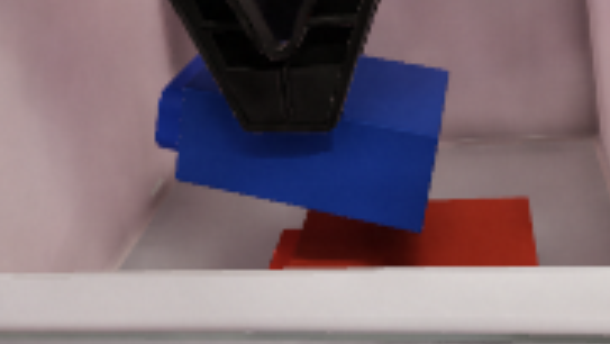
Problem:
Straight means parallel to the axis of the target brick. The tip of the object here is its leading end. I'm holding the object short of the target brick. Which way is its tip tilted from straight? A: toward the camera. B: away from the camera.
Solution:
B
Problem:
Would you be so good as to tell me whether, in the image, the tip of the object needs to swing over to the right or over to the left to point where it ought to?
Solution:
It needs to swing 14° over to the right.
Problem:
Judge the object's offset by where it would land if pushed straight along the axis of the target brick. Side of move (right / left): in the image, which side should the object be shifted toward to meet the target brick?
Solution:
Right
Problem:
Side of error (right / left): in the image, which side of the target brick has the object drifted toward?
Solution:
Left
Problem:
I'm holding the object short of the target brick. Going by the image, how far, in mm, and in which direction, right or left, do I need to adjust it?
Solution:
15 mm, right
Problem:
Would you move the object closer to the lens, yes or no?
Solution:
Yes
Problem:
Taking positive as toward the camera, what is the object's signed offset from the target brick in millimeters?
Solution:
-4 mm
